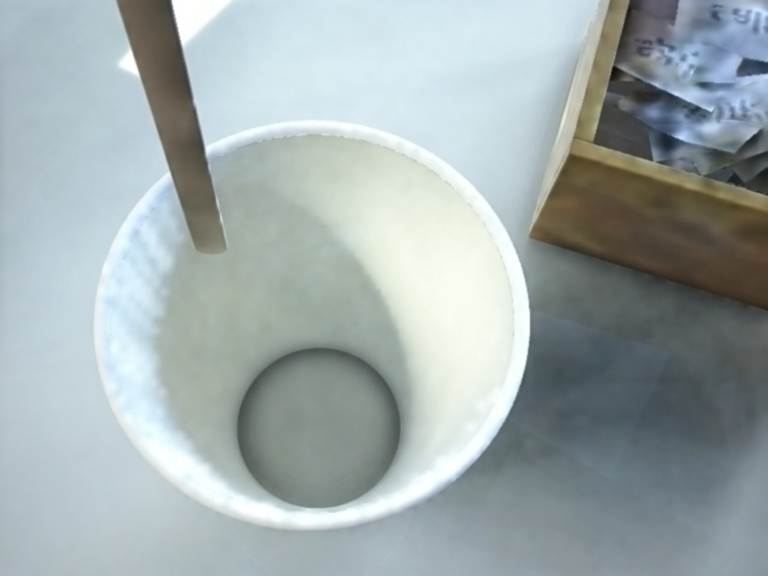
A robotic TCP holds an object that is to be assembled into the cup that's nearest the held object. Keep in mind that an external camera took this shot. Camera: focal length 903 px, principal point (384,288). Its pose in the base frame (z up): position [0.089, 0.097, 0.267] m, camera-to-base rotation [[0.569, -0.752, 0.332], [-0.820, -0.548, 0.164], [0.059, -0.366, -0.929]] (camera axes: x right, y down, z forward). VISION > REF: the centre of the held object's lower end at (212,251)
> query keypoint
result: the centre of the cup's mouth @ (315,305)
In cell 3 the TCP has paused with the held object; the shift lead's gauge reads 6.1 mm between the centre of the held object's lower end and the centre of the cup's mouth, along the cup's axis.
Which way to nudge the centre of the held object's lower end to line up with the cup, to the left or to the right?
right
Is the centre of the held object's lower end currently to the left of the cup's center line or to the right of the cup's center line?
left
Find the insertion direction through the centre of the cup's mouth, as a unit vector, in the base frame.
[0.00, 0.00, -1.00]
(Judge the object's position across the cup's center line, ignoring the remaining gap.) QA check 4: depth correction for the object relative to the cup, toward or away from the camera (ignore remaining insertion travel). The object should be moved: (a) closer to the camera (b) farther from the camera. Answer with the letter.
a
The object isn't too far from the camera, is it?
Yes, it is.
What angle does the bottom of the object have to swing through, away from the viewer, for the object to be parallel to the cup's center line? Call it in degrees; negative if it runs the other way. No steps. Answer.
0
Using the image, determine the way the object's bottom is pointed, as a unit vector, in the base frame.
[-0.01, 0.00, -1.00]
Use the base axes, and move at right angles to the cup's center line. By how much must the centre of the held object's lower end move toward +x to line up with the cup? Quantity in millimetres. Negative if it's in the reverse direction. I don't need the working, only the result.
4.5
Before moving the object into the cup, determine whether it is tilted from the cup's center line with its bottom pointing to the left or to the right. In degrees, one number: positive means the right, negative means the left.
0
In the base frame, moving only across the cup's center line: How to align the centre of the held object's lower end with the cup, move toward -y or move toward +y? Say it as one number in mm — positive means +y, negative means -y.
-21.5
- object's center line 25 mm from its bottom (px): (196,192)
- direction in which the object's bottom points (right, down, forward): [-0.07, 0.37, 0.93]
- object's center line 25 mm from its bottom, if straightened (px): (195,192)
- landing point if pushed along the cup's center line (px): (216,264)
